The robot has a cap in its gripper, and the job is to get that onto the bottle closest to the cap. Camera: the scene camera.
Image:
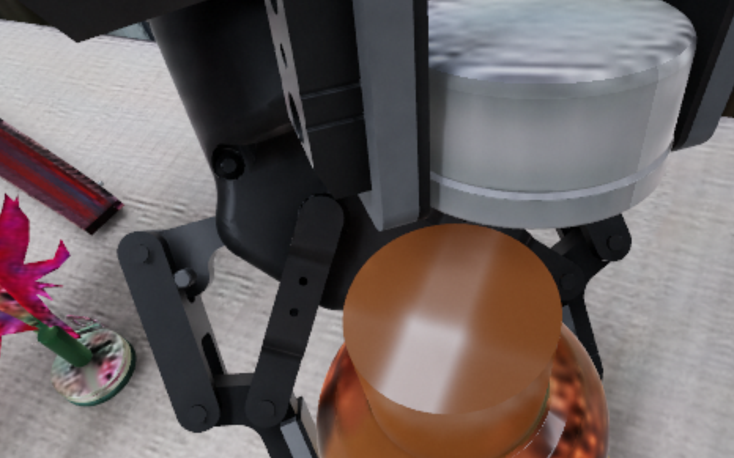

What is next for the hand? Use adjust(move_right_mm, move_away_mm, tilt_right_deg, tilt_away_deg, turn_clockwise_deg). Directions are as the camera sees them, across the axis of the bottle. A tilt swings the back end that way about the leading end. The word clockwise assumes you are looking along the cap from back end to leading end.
adjust(-11.9, -20.7, -3, -15, 0)
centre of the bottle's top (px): x=449, y=309
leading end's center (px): x=523, y=151
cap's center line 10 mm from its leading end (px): x=528, y=88
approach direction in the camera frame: [0.14, 0.54, 0.83]
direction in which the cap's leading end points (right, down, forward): [0.06, 0.74, 0.67]
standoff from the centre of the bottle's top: 12.4 mm
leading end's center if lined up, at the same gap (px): x=443, y=263
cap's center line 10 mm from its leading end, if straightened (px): x=526, y=98
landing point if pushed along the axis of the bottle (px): x=520, y=204
